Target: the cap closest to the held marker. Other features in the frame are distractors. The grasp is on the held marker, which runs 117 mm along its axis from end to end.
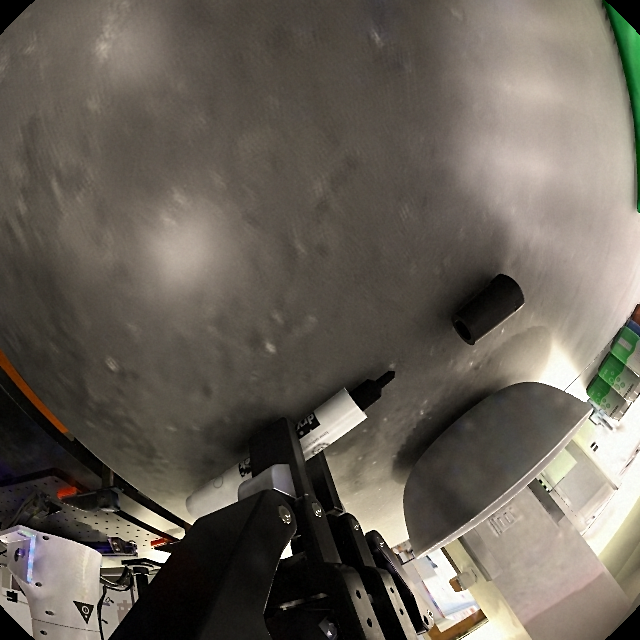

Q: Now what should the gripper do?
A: Tilt the held marker's rear end 4.7° toward the top of the picture, pivoting on its leading end. Move the held marker 2.9 mm toward the bottom of the picture. Then push it straight in.
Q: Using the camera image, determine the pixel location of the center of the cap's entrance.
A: (462, 330)
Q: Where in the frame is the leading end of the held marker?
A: (395, 371)
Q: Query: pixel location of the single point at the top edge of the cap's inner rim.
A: (455, 320)
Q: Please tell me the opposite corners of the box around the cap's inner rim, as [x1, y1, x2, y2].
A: [455, 319, 470, 340]
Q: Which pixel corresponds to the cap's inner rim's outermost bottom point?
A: (470, 340)
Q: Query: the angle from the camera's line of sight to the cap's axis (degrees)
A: 68.8°
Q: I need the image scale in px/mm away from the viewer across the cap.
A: 0.8
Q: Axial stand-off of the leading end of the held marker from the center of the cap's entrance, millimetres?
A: 34.2 mm
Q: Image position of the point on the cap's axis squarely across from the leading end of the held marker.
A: (399, 376)
